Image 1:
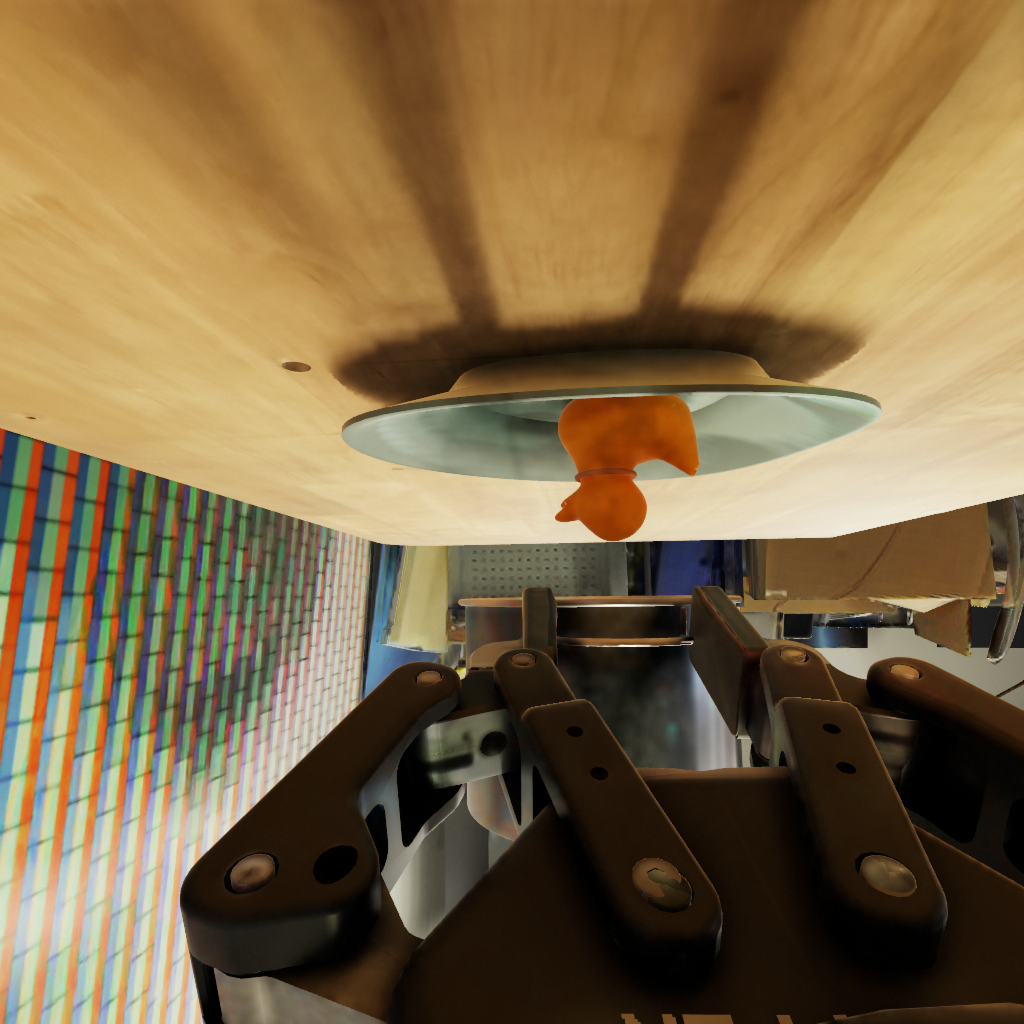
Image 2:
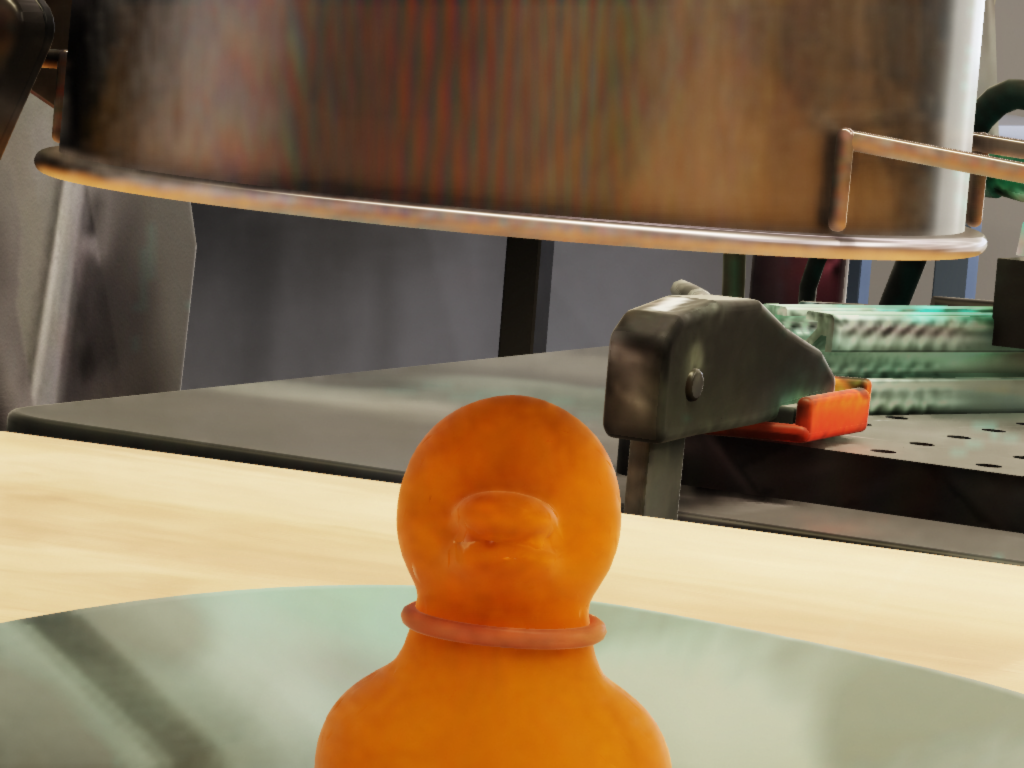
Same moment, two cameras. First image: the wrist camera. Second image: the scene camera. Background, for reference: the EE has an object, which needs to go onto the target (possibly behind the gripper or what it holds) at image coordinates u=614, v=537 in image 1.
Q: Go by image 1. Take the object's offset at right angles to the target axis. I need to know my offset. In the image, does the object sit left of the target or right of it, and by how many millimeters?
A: Left of it, 7 mm
